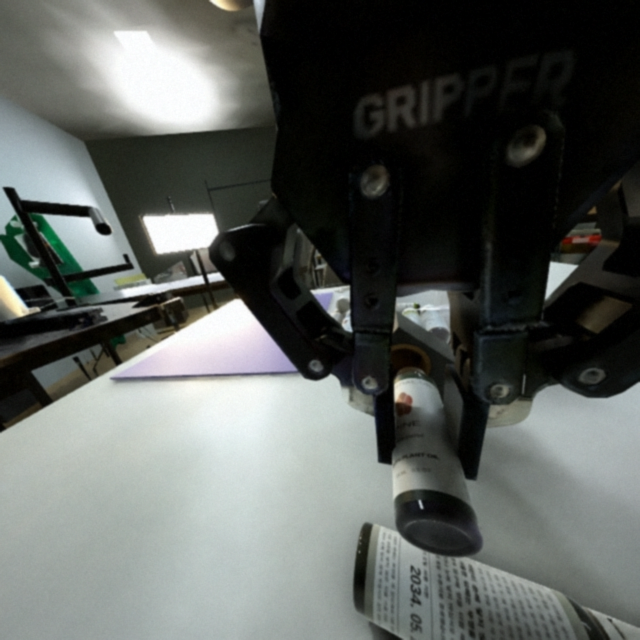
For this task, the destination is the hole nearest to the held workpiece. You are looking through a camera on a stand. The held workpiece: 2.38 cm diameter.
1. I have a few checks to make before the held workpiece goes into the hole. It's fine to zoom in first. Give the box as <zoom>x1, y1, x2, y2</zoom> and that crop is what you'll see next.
<zoom>280, 280, 560, 560</zoom>
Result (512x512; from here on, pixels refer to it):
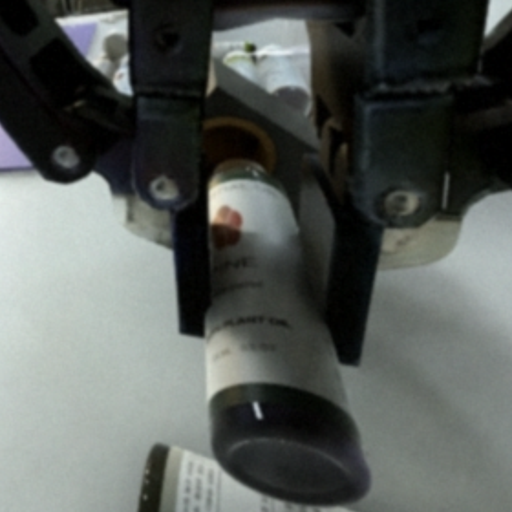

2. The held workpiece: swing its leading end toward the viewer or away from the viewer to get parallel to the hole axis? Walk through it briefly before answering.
If it were straight, the held workpiece would be seen about 37° from end-on
It's seen about 40° from end-on
Its rear end leans 40 - 37 = 3° away from the viewer, so its leading end points toward the viewer
Answer: Away

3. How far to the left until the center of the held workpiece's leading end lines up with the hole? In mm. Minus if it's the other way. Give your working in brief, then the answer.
Leading end at (239, 179), hole at (226, 157)
Gap along the axis ≈ 7.6 mm
Pushed straight in, it lands at (236, 164)
Its miss has a component of 9.1 px to the right
Scale that way ≈ 3.21 px/mm
Offset = 9.1 / 3.21 = 2.8 mm
Answer: 2.8

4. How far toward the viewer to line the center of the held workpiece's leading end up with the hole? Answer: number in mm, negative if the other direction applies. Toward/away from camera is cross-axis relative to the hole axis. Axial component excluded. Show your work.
Leading end at (239, 179), hole at (226, 157)
Gap along the axis ≈ 7.6 mm
Pushed straight in, it lands at (236, 164)
Its miss has a component of 8.4 px away from the viewer
Scale that way ≈ 2.57 px/mm
Offset = 8.4 / 2.57 = 3.3 mm
Answer: 3.3
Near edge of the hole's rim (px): (220, 125)
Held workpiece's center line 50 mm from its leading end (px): (266, 343)
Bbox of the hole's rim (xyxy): [187, 125, 266, 187]
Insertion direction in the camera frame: [0.26, -0.38, 0.89]
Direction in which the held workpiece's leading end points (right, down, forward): [0.26, -0.44, 0.86]
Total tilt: 4°
